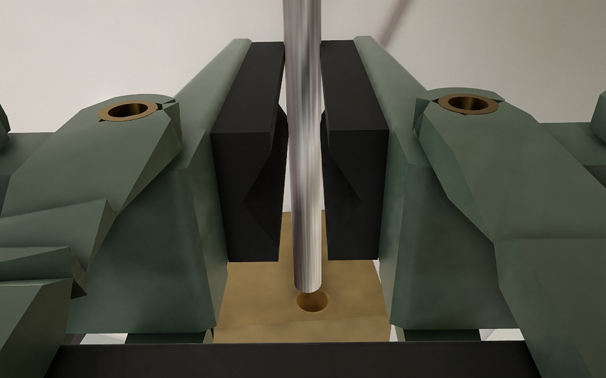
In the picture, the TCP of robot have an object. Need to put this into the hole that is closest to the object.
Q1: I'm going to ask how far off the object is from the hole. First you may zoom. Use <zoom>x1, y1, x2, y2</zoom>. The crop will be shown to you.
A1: <zoom>220, 180, 380, 340</zoom>
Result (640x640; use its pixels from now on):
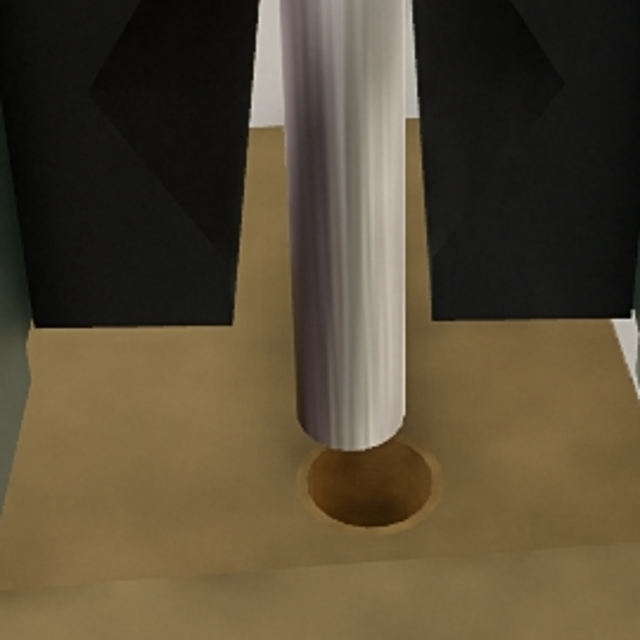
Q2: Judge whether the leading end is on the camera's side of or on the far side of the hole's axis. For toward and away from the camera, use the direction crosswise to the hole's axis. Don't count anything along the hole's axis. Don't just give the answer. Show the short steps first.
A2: Leading end at (350, 415), hole at (370, 480)
Gap along the axis ≈ 3.2 mm
Pushed straight in, it lands at (351, 446)
Its miss has a component of 34.0 px away from the camera
Scale that way ≈ 9.48 px/mm
Offset = 34.0 / 9.48 = 3.6 mm
Answer: far side
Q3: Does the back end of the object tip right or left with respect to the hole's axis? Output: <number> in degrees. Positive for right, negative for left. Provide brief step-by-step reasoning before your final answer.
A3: Leading end at (350, 415)
30 mm back along its center line: (343, 81)
If it were straight, that would be at (347, 78)
The difference has a component of 3.8 px left
At about 14.99 px/mm, that's 3.8 / 14.99 = 0.3 mm
Its back end leans asin(0.3 / 30) = 1° that way, so its leading end points right
Answer: -1
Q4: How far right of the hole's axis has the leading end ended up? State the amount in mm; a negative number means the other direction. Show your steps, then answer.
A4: Leading end at (350, 415), hole at (370, 480)
Gap along the axis ≈ 3.2 mm
Pushed straight in, it lands at (351, 446)
Its miss has a component of 18.7 px left
Scale that way ≈ 13.23 px/mm
Offset = 18.7 / 13.23 = 1.4 mm
Answer: -1.4
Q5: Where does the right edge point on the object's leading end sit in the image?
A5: (405, 414)
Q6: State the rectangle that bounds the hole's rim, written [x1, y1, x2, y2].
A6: [306, 436, 433, 527]
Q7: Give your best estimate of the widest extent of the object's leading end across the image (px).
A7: 109 px
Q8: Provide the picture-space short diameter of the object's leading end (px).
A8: 76 px
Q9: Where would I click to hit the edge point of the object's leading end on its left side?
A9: (296, 415)
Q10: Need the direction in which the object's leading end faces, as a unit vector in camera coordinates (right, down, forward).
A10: [0.02, 0.86, 0.51]
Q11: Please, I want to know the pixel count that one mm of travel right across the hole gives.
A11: 13.4
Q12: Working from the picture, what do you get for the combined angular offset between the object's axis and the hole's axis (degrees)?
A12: 1°
